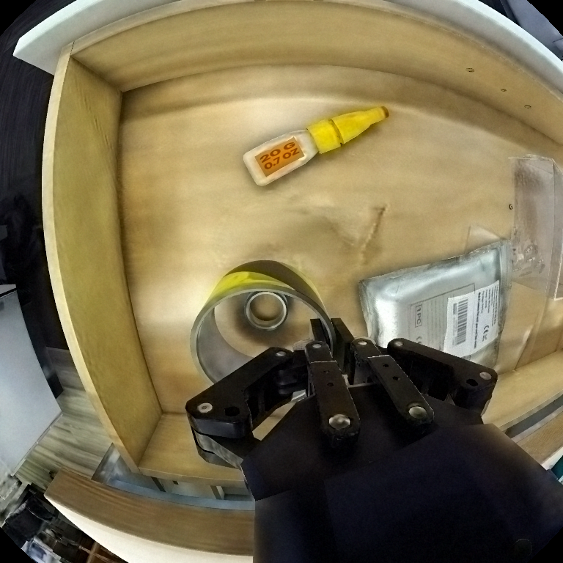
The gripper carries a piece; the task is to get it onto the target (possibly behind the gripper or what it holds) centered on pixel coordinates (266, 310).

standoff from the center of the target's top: 6 mm
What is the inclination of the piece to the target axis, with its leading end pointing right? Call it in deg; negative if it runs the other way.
0
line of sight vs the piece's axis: 25°
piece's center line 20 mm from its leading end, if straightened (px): (264, 327)
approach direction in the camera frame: [-0.03, -0.25, 0.97]
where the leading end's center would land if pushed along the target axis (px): (265, 313)
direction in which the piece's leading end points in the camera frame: [-0.03, -0.30, 0.95]
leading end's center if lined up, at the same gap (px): (265, 313)
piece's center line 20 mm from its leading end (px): (264, 328)
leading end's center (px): (265, 316)
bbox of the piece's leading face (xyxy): [209, 259, 322, 362]
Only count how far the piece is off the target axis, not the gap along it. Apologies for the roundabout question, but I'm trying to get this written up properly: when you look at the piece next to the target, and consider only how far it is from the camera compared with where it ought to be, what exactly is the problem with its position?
It's too far from the camera
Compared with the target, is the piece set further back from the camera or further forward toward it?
Further back
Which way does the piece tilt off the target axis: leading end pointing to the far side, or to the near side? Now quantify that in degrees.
3° to the near side
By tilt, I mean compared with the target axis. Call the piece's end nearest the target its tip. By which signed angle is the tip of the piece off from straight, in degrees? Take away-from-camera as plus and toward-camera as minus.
-3°
